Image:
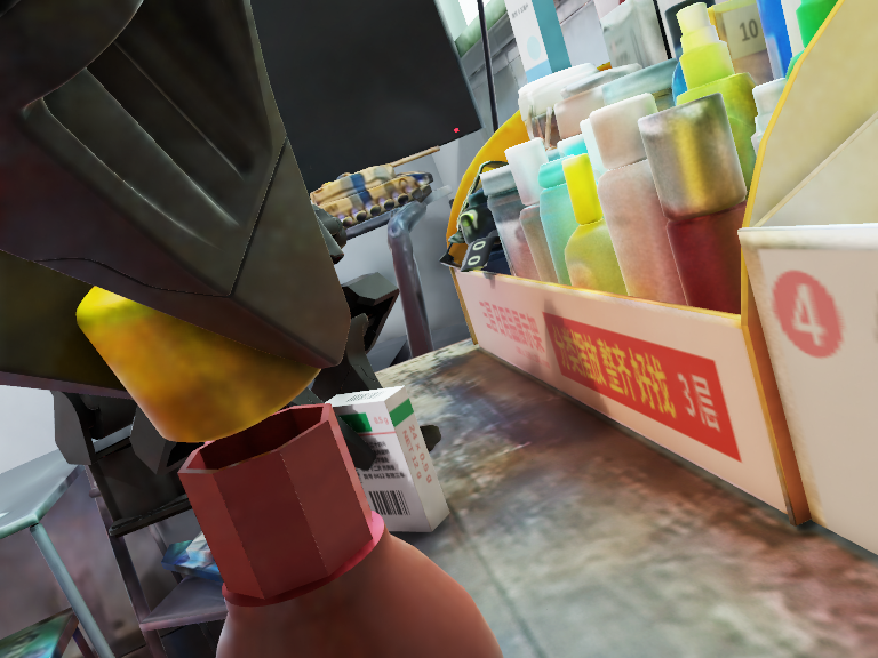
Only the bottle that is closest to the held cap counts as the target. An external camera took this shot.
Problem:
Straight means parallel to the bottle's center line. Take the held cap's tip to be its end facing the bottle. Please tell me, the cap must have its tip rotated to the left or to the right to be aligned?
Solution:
To the left.
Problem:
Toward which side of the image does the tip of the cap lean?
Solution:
Right
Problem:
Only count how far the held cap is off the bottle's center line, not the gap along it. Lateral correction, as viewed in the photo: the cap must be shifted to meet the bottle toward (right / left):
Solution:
Left
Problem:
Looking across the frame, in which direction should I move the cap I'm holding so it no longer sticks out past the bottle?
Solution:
To the left.
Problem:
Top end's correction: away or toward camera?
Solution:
away
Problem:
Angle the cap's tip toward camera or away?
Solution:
toward
